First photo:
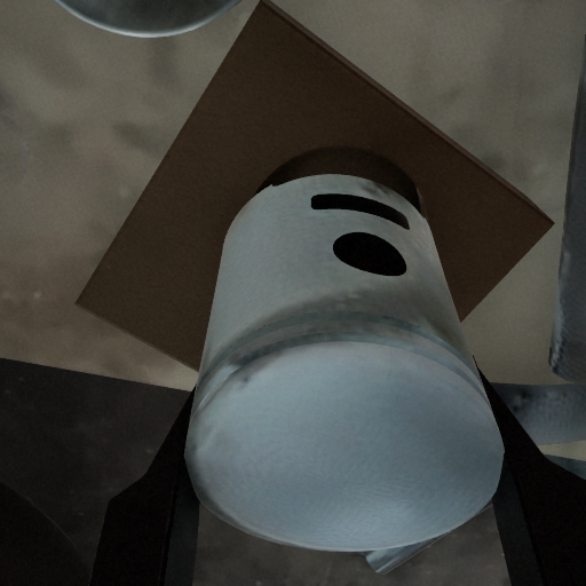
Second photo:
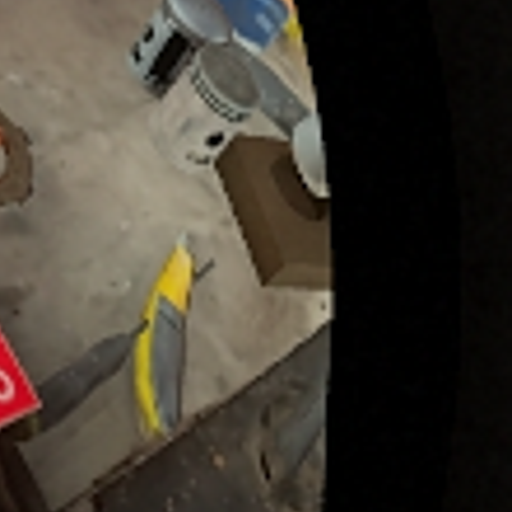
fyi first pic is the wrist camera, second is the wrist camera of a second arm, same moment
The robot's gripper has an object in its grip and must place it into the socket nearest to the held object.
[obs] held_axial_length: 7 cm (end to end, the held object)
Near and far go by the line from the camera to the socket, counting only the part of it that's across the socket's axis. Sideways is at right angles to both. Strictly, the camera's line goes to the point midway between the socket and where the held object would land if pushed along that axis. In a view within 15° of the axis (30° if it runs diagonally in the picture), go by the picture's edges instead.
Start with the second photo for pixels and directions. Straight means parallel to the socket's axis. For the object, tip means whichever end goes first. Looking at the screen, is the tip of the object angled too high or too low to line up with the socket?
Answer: Too high
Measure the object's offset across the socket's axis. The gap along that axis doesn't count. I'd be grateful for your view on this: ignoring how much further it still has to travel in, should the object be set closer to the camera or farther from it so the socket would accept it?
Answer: farther
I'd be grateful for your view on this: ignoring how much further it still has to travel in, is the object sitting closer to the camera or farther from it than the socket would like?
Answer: closer
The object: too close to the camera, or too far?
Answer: Too close
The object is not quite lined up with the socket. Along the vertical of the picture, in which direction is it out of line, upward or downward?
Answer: Upward
